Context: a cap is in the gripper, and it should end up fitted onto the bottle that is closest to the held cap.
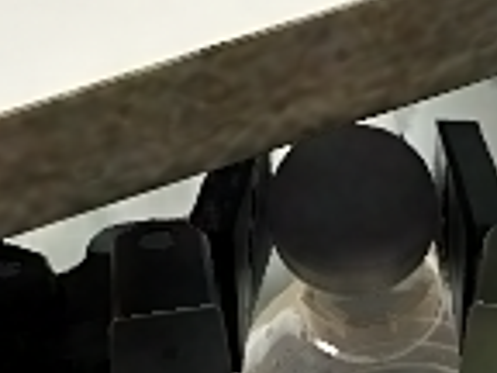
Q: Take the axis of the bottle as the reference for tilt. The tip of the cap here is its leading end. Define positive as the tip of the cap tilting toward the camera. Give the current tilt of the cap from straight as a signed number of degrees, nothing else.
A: -14

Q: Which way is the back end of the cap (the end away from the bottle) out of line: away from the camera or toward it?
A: Toward it

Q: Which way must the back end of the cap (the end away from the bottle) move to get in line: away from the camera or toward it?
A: Away from the camera

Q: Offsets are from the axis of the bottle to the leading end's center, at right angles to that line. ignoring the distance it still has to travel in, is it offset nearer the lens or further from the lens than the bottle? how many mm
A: further from the lens, 3 mm

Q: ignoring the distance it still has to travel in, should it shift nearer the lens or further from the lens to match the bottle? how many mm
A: nearer the lens, 3 mm

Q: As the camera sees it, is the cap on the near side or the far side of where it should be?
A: the far side
